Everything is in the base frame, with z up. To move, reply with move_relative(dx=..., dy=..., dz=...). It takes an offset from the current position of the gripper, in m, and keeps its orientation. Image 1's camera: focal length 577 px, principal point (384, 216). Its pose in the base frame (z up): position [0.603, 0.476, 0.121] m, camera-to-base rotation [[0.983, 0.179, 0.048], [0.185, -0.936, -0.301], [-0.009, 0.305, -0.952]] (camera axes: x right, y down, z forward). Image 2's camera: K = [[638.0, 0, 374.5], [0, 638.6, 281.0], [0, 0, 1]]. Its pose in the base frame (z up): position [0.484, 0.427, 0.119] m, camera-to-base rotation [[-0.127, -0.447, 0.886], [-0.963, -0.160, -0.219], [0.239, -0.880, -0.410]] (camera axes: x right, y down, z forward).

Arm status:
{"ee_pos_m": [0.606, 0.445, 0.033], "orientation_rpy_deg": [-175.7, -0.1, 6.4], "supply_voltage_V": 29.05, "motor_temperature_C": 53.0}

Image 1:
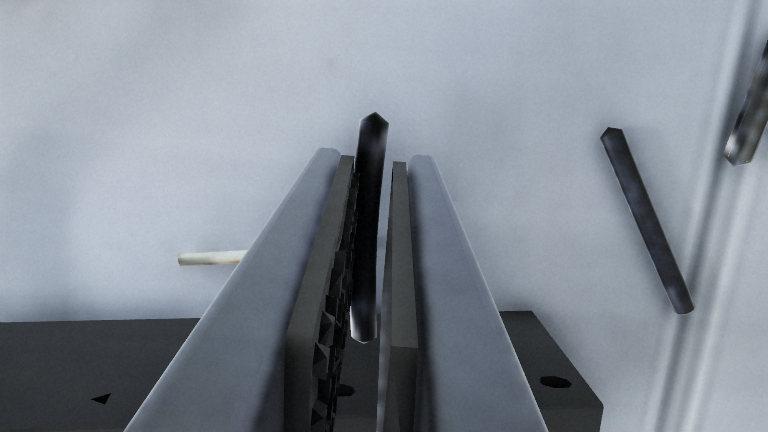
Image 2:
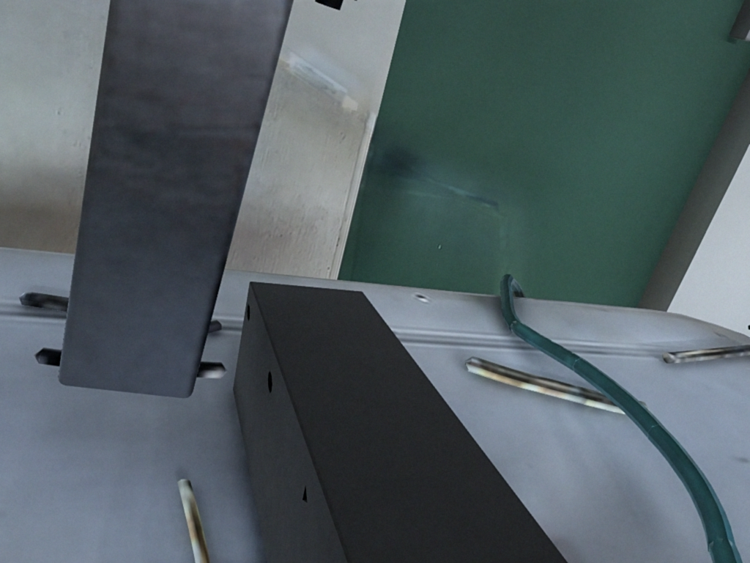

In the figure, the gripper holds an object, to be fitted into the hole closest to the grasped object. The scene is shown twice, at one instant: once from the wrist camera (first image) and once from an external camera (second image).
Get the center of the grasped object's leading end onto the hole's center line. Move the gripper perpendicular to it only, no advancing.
move_relative(dx=-0.004, dy=-0.001, dz=0.000)

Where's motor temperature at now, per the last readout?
53.0 C
